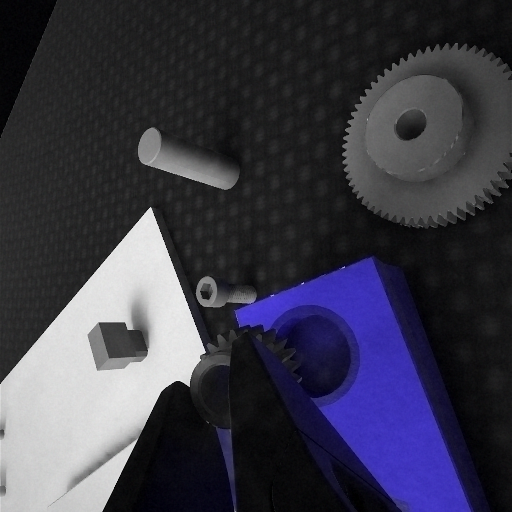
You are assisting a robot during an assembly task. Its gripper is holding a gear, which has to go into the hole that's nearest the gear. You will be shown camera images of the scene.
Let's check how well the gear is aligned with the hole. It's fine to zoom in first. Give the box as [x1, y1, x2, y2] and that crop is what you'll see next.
[200, 220, 460, 480]
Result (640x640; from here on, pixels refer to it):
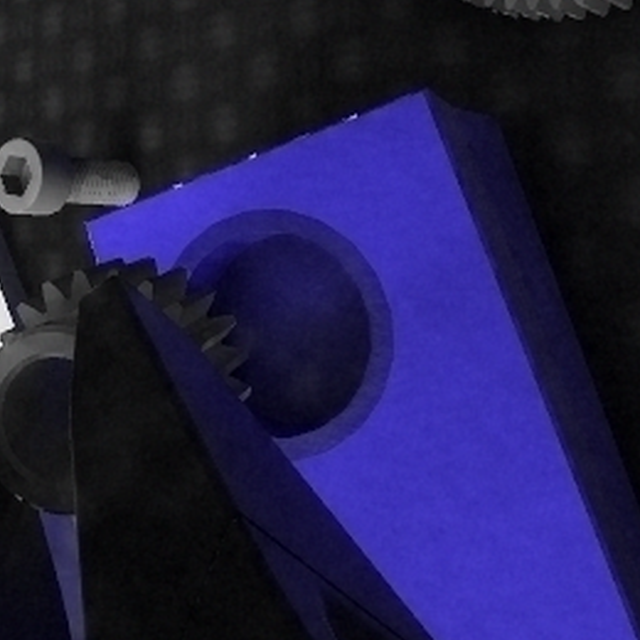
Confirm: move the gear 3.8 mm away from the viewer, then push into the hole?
No. That move goes the wrong way. Tilt the gear's back end 7° toward the top of the picture and 2° away from the viewer, pivoting on its leading end. Move the gear 3.8 mm toward the viewer. Then slide it straight in.
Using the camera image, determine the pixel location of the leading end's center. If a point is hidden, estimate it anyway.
x=140, y=369
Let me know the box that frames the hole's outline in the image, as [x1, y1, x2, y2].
[175, 230, 370, 437]
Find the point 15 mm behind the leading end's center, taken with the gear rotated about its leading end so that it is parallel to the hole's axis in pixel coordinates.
x=71, y=386
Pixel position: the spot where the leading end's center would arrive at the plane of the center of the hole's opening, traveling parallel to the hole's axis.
x=243, y=345
